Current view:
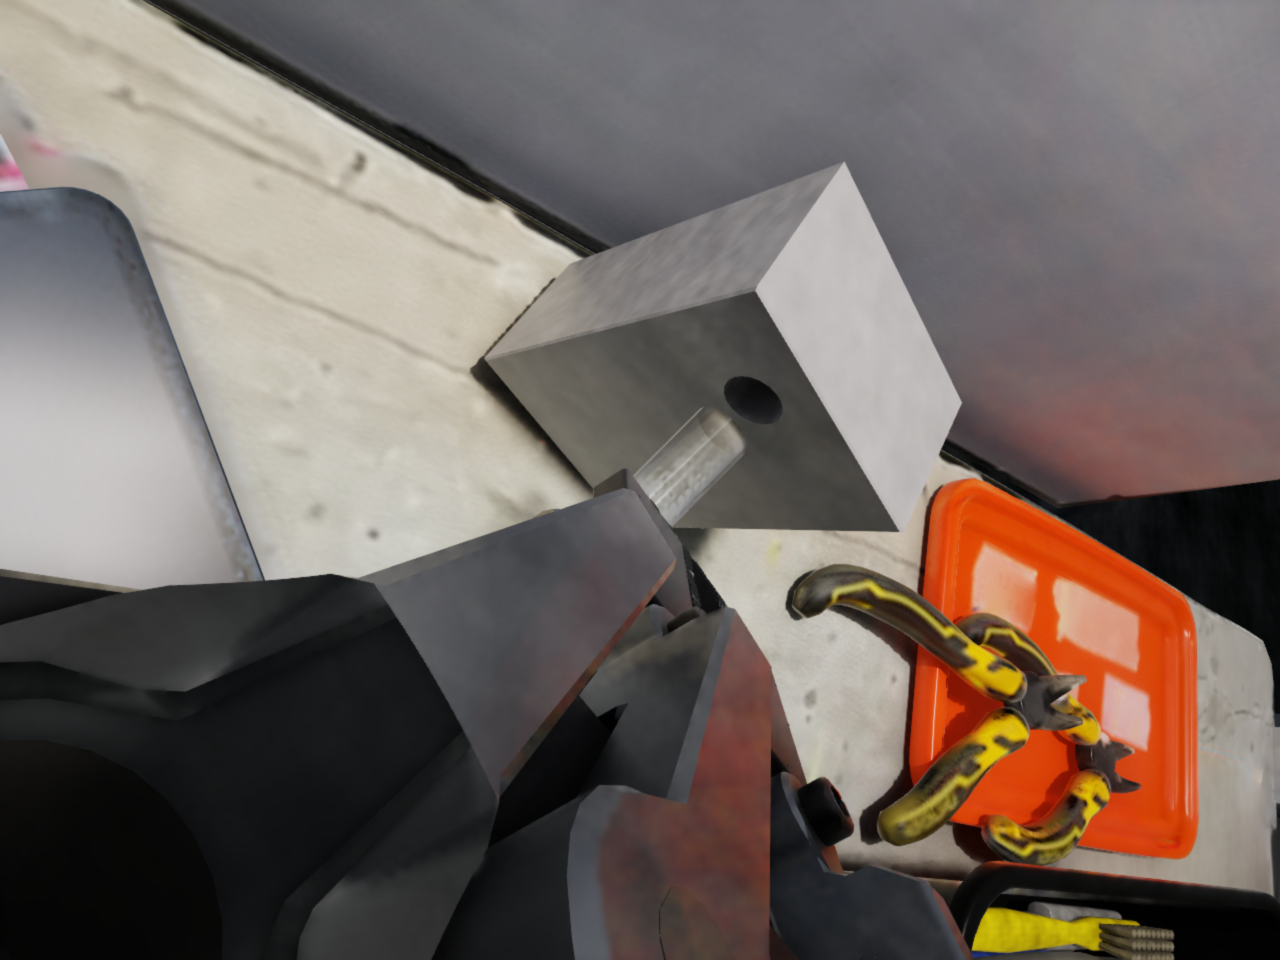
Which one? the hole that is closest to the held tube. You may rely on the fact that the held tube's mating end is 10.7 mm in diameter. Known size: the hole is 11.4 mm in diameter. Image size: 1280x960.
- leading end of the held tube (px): (722, 431)
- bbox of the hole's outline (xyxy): [724, 376, 782, 424]
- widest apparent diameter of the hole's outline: 64 px
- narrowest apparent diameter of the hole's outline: 40 px
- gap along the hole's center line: 9 mm
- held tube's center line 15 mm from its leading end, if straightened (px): (681, 494)
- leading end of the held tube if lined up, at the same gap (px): (729, 437)
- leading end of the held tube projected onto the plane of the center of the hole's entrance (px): (745, 394)

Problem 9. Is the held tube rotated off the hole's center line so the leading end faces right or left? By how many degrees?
right, 11°

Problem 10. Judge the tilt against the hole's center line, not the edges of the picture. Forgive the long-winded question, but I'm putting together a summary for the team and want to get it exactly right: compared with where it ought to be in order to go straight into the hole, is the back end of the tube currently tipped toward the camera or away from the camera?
Away
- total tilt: 12°
